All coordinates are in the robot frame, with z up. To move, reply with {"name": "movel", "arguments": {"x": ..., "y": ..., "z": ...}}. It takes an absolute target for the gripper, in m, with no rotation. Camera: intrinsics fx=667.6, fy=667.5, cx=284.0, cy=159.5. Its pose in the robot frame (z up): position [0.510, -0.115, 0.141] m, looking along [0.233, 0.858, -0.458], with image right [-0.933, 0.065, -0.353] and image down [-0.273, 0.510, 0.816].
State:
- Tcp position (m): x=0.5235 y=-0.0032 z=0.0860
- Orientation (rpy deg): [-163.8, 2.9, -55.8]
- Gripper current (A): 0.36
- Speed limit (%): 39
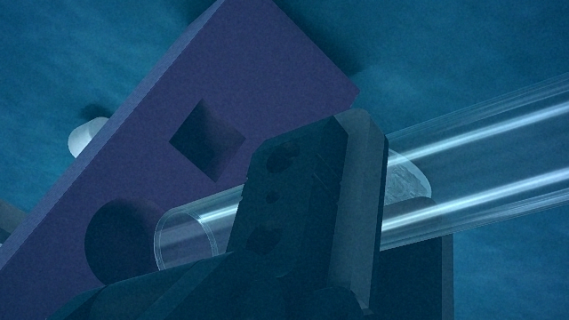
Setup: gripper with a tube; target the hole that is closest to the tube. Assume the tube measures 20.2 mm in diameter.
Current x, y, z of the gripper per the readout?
x=0.5235 y=-0.0032 z=0.0860
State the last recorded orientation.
[-163.8, 2.9, -55.8]
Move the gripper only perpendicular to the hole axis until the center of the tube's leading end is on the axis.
{"name": "movel", "arguments": {"x": 0.5261, "y": -0.0054, "z": 0.0821}}
